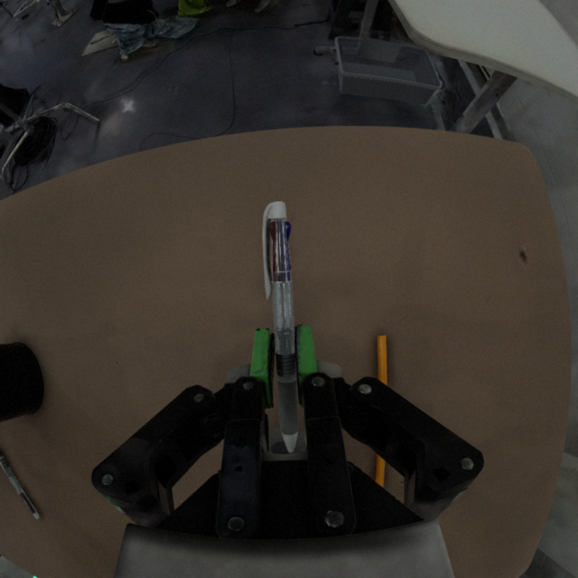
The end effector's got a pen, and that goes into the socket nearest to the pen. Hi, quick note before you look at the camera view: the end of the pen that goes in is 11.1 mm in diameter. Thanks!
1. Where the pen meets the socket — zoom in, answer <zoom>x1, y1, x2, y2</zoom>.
<zoom>240, 370, 340, 470</zoom>
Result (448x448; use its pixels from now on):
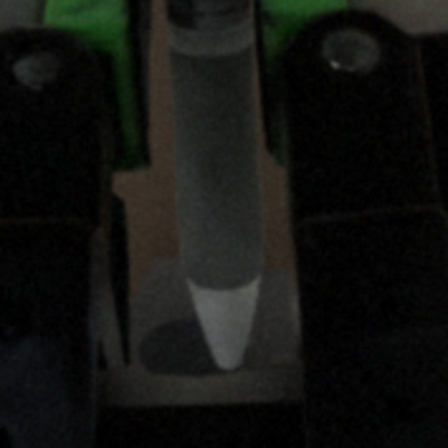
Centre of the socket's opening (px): (194, 349)
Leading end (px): (228, 362)
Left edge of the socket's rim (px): (137, 352)
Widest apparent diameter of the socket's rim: 115 px
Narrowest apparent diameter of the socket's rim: 65 px
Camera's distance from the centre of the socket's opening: 19.4 cm
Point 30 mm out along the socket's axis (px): (180, 167)
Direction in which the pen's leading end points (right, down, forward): [0.05, 0.99, 0.12]

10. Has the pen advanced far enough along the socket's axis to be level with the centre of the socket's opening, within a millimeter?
Yes
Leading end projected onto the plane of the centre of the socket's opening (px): (228, 365)
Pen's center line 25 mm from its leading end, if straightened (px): (218, 211)

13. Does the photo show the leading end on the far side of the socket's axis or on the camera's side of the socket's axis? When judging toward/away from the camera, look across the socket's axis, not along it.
Camera's side

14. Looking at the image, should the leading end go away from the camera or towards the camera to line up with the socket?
Away

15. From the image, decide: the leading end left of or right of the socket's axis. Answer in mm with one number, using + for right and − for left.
4.5

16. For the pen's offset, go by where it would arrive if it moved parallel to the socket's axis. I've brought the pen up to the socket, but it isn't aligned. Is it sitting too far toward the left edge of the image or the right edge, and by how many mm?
The right edge, 4.5 mm

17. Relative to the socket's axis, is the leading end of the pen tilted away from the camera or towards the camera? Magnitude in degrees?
1° away
